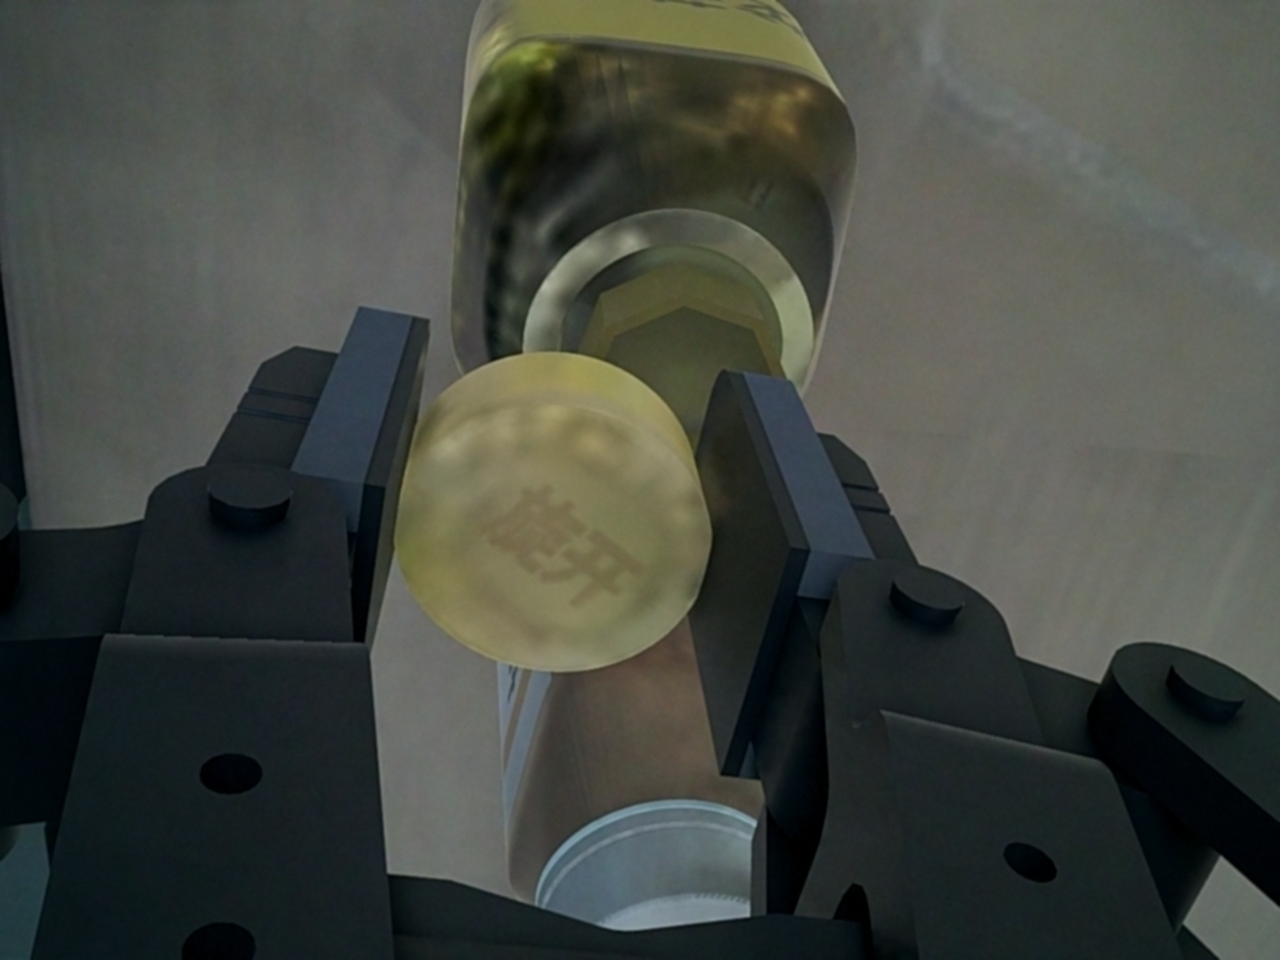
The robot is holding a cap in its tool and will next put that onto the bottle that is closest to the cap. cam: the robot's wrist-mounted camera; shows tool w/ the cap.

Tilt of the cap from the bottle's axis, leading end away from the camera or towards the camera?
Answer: Away
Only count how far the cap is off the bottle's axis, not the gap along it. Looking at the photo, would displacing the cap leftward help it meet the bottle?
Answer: No
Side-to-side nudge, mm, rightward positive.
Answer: 15.6 mm
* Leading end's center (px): (549, 481)
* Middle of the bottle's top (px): (684, 396)
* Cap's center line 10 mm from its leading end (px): (548, 529)
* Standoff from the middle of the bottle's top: 17.0 mm
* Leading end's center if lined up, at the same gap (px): (700, 468)
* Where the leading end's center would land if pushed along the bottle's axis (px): (548, 408)
